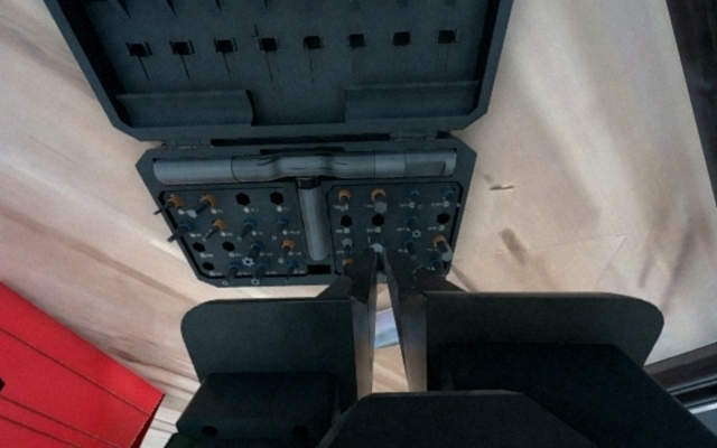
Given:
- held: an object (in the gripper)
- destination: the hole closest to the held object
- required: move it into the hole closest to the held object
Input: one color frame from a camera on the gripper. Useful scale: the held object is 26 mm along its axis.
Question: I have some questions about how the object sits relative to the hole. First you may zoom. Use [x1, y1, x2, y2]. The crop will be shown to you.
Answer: [330, 180, 450, 300]
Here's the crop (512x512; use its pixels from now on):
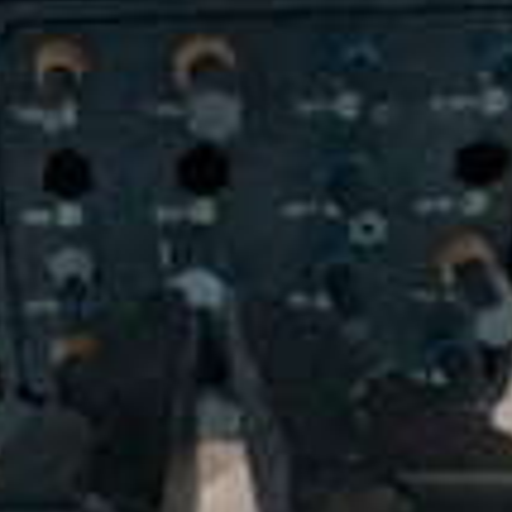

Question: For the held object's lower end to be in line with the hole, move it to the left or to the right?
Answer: Right

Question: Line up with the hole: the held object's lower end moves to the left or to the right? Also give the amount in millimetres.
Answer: 3.0 mm right

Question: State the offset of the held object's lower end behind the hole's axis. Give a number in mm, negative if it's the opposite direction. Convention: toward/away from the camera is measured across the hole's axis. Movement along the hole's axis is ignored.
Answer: +4.6

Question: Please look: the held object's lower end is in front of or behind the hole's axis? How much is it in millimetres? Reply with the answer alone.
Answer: 4.6 mm behind

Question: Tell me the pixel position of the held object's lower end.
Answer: [189, 240]

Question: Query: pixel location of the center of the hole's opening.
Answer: [204, 170]

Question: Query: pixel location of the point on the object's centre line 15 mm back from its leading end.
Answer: [199, 323]

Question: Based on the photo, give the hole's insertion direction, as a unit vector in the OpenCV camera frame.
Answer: [0.00, -0.51, 0.86]

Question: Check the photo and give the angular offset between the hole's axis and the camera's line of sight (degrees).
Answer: 30

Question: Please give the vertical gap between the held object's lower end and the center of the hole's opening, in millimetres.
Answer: 8.7

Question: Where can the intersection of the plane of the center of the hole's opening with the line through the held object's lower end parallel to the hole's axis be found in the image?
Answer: [185, 203]

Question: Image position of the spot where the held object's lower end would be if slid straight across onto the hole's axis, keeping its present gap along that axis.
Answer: [209, 206]

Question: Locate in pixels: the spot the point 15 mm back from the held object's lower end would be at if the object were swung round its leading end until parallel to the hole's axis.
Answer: [198, 315]
